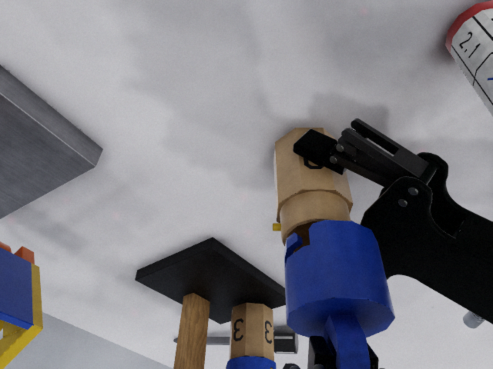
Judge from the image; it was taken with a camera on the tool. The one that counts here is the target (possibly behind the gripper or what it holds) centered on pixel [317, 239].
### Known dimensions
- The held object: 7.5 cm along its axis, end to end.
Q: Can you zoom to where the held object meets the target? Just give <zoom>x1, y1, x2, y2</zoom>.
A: <zoom>230, 109, 490, 369</zoom>
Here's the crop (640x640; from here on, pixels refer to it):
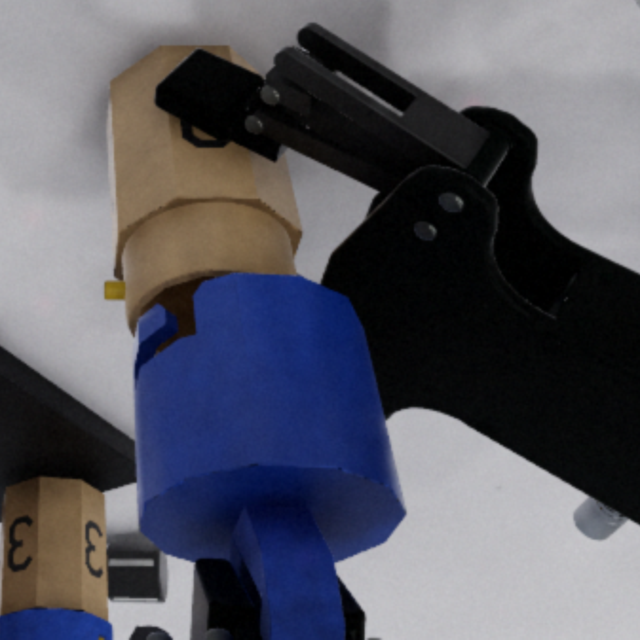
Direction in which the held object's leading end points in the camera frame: [0.04, -0.74, 0.68]
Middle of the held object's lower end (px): (245, 339)
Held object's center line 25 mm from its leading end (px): (258, 445)

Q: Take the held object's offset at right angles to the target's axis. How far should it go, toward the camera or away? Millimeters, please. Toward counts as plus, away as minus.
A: +1 mm

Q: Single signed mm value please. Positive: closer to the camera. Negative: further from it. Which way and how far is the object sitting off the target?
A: -1
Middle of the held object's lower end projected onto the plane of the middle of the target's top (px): (242, 321)

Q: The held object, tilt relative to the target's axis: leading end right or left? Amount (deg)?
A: 1° right
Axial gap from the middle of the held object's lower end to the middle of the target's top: 5 mm
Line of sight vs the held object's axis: 57°
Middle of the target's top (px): (213, 321)
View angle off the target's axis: 56°
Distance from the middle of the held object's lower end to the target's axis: 6 mm
